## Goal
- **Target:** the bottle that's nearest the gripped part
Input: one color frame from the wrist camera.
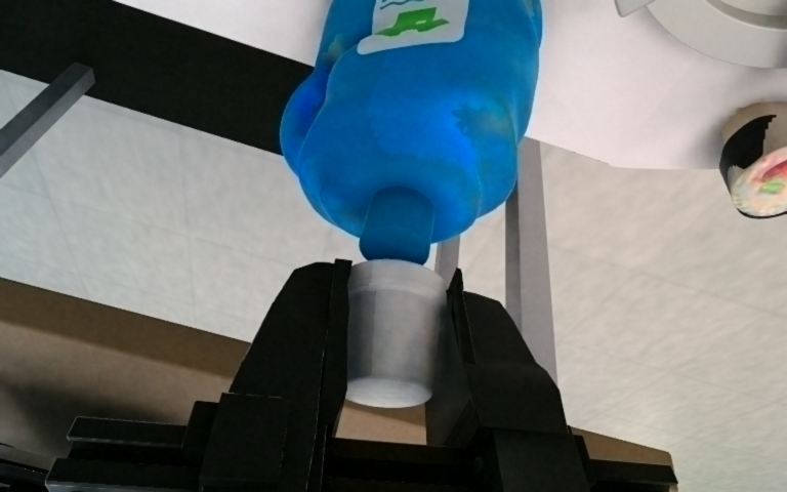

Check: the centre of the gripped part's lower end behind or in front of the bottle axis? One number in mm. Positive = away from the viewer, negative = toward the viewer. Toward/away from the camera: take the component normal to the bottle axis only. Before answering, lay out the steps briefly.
Leading end at (391, 287), bottle at (393, 251)
Gap along the axis ≈ 3.5 mm
Pushed straight on, it lands at (393, 275)
Its miss has a component of 23.6 px away from the viewer
Scale that way ≈ 2.79 px/mm
Offset = 23.6 / 2.79 = 8.5 mm
So: 8.5
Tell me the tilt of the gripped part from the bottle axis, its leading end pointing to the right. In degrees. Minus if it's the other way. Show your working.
Leading end at (391, 287)
20 mm back along its center line: (385, 374)
If it were straight, that would be at (376, 369)
The difference has a component of 10.3 px to the right
At about 5.02 px/mm, that's 10.3 / 5.02 = 2.1 mm
Its rear end leans asin(2.1 / 20) = 6° that way, so its leading end points to the left
So: -6
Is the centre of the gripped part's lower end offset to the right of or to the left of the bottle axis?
Right
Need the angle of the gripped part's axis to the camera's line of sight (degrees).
61
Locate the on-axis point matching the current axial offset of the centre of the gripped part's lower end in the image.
(391, 264)
